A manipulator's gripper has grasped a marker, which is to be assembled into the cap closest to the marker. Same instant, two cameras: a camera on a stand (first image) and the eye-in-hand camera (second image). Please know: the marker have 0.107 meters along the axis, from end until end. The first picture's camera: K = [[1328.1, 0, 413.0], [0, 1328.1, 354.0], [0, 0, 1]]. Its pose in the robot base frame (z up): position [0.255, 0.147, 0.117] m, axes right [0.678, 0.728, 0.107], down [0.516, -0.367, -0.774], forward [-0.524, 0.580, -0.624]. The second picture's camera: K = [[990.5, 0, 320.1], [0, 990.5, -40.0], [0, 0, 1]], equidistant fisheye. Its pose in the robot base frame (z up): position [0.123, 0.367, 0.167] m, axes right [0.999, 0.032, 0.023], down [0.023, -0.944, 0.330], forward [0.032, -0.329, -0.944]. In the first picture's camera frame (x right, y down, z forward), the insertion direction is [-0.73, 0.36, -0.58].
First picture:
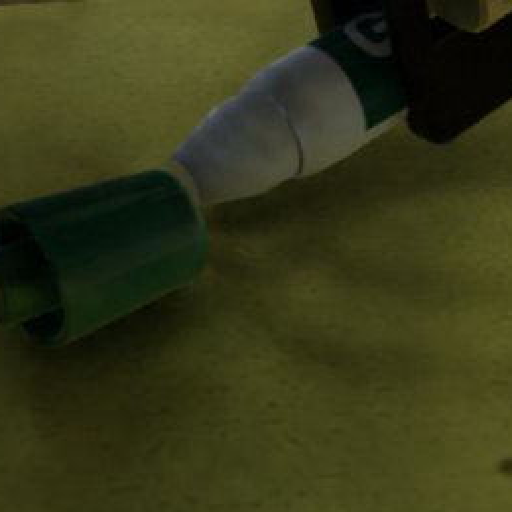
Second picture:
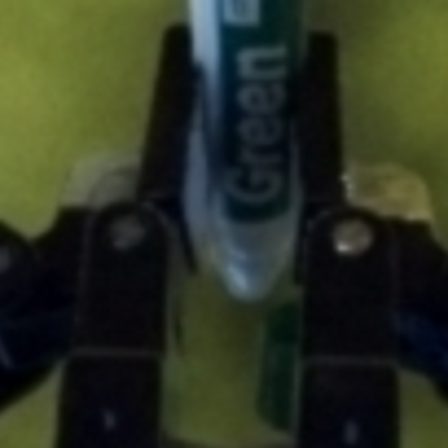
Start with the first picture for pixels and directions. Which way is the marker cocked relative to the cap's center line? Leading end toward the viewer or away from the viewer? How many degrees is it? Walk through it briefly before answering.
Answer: Leading end at [183, 183]
30 mm back along its center line: [338, 93]
If it were straight, that would be at [338, 129]
The difference has a component of 16.4 px toward the viewer
At about 3.79 px/mm, that's 16.4 / 3.79 = 4.3 mm
Its rear end leans asin(4.3 / 30) = 8° that way, so its leading end points away from the viewer
=> away, 8 degrees
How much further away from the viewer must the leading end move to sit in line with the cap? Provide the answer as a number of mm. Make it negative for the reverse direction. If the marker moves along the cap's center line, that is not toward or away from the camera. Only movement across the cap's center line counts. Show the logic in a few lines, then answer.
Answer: The first picture: leading end at [183, 183], cap at [174, 224]
The second picture: leading end at [249, 285], cap at [301, 324]
Let g be the gap along the axis, d the offset away from the first picture's camera, and s the offset downward in the first picture
s ≈ -5.1 mm
In the first picture it looks 3.3 mm out along the axis: 0.88 g - 0.48 d - 0.01 s = 3.3
In the second picture it looks -10.3 mm across the axis (right is positive): -0.8 d + 0.6 s = -10.3
Solving: g = 8.6 mm, d = 9.0 mm
=> -9.0
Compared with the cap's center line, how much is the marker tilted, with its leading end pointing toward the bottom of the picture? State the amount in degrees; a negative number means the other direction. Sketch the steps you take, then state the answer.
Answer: Leading end at [183, 183]
30 mm back along its center line: [338, 93]
If it were straight, that would be at [338, 129]
The difference has a component of 33.1 px toward the top of the picture
At about 6.44 px/mm, that's 33.1 / 6.44 = 5.1 mm
Its rear end leans asin(5.1 / 30) = 10° that way, so its leading end points toward the bottom of the picture
=> 10
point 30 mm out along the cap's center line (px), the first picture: [339, 164]
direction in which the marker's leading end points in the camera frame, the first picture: [-0.74, 0.52, -0.43]
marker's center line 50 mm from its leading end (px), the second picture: [249, 90]
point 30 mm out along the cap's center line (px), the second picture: [304, 200]
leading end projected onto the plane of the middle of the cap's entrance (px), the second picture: [250, 318]
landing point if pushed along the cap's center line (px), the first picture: [132, 200]
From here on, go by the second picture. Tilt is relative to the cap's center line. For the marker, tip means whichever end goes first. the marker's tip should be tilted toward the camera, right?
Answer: yes
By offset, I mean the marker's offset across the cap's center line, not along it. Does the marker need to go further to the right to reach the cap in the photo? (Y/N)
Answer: Y
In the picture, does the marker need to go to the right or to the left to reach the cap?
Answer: It needs to go to the right.
